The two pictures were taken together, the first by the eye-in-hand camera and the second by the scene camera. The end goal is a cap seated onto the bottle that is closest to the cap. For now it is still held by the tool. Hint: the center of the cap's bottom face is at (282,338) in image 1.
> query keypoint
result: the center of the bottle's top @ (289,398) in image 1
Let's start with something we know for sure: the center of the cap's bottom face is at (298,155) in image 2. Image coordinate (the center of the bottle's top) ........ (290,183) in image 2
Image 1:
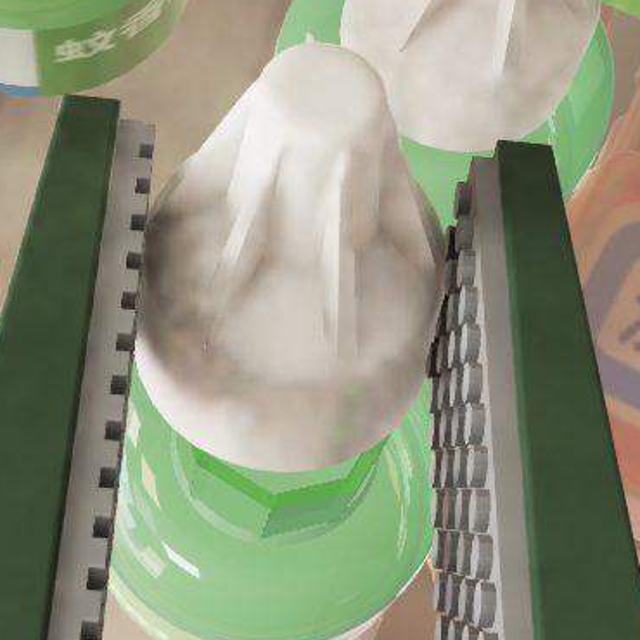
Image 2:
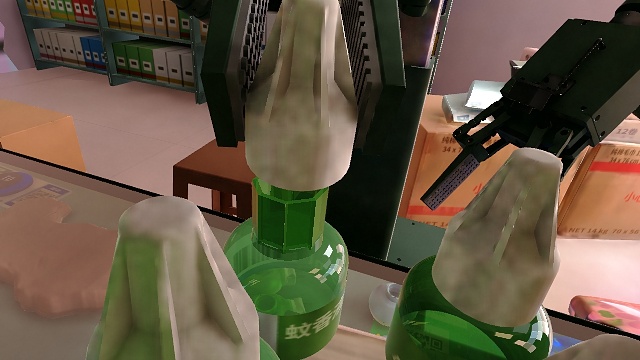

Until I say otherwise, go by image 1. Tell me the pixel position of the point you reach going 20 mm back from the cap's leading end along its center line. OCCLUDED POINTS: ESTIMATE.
(301,222)
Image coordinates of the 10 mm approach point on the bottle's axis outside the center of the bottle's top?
(298,372)
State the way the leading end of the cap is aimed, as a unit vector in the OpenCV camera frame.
[-0.14, 0.55, 0.82]
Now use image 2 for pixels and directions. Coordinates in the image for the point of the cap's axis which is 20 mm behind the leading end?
(304,85)
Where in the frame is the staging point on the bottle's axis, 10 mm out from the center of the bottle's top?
(292,151)
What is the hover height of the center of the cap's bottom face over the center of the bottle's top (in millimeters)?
10.3
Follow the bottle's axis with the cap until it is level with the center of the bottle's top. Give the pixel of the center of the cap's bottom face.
(296,189)
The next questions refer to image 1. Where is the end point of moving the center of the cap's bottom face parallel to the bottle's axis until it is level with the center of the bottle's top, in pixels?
(274,366)
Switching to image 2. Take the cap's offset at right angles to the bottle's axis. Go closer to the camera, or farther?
Farther.
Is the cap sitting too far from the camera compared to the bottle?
No
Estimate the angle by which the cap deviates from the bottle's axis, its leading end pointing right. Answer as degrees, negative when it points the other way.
-1
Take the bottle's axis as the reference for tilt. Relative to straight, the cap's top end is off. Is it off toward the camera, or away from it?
toward
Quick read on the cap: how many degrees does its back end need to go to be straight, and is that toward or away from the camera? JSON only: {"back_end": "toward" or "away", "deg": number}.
{"back_end": "away", "deg": 14}
